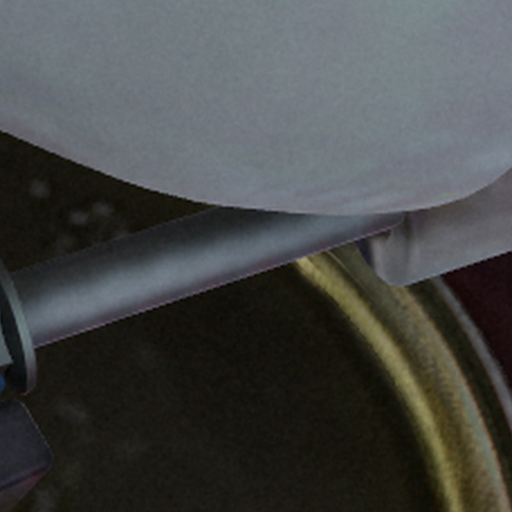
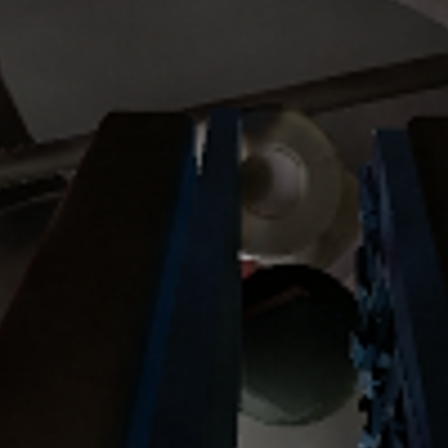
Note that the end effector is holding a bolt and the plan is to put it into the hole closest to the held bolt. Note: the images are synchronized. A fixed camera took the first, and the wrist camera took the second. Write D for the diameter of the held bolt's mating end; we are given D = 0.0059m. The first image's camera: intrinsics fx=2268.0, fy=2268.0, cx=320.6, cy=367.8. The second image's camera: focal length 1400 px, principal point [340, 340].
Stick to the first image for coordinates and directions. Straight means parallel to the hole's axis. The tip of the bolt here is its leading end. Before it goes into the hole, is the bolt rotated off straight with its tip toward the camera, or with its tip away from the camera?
It's rotated with its tip away from the camera.

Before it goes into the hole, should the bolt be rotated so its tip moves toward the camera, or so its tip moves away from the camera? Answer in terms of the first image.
It should be rotated so its tip moves toward the camera.

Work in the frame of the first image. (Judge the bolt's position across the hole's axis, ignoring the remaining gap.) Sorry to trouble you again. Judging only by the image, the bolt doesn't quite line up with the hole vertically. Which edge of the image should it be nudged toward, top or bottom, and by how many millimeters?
Bottom, 0.7 mm

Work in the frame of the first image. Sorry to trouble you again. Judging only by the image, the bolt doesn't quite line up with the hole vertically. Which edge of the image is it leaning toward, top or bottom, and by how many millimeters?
Top, 0.7 mm

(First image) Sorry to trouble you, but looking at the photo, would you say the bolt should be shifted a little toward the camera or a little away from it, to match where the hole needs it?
away

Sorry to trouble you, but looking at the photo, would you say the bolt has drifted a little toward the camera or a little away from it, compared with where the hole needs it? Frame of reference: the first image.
toward

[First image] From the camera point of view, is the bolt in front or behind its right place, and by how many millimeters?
In front, 10.6 mm
